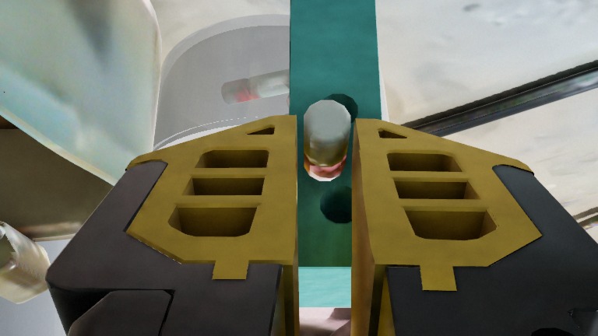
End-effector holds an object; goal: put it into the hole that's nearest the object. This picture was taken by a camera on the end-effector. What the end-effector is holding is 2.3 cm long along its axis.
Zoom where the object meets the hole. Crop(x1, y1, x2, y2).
crop(230, 60, 450, 280)
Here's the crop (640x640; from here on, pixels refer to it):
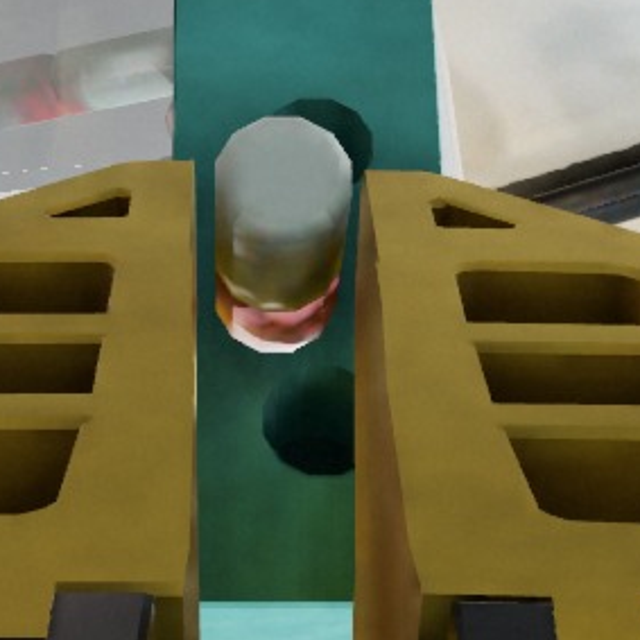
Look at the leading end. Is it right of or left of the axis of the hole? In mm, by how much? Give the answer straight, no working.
4.1 mm left
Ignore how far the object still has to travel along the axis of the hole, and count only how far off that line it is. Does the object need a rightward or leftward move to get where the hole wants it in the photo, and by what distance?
Rightward, 4.1 mm
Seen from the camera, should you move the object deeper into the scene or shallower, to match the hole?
Shallower
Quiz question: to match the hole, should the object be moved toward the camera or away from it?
Toward it
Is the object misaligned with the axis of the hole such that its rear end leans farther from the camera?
No
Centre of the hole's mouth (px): (323, 420)
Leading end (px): (274, 301)
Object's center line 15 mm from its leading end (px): (280, 220)
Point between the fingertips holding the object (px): (275, 254)
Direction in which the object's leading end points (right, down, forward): [0.01, 0.33, 0.94]
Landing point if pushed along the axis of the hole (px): (271, 362)
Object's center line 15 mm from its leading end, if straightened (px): (280, 195)
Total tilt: 7 deg
